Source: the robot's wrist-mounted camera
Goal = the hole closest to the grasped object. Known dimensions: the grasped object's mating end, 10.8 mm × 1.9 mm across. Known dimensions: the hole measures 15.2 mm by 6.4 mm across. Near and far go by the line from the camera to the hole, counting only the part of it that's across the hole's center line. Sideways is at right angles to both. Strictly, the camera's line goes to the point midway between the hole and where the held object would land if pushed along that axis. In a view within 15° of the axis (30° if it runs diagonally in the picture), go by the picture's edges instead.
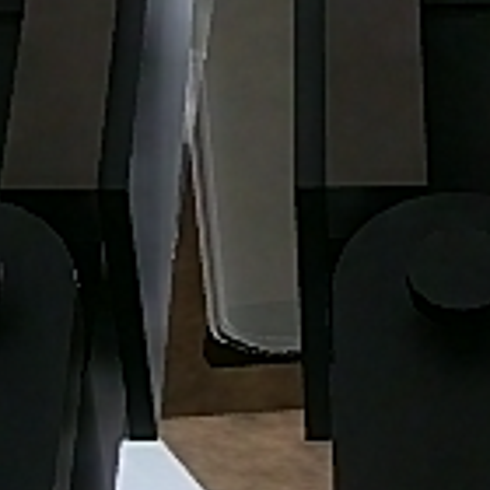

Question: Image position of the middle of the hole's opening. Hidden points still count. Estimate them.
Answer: (284, 331)

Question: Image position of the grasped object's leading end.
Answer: (275, 349)

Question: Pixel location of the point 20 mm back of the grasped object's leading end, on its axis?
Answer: (267, 235)

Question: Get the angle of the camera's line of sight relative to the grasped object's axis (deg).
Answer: 26.9

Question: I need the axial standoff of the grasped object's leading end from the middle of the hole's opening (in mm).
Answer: 3

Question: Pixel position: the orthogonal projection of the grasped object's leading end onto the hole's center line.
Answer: (273, 316)

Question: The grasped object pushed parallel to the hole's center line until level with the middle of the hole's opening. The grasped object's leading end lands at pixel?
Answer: (287, 365)

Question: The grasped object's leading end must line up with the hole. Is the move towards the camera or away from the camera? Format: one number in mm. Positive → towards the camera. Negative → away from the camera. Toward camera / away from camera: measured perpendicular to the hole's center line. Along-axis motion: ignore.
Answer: -3

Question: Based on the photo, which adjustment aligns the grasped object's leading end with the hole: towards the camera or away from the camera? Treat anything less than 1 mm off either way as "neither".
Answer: Away

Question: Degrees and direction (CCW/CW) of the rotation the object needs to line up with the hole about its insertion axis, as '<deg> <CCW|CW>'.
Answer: 3.1 CW

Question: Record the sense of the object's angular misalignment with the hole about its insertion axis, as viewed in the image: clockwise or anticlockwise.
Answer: anticlockwise

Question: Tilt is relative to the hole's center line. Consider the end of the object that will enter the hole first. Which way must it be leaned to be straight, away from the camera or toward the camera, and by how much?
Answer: Toward the camera, 13.6°

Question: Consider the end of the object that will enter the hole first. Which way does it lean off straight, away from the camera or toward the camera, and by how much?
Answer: Away from the camera, 13.6°

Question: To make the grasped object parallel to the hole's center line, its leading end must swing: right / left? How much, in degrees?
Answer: 14.2° right
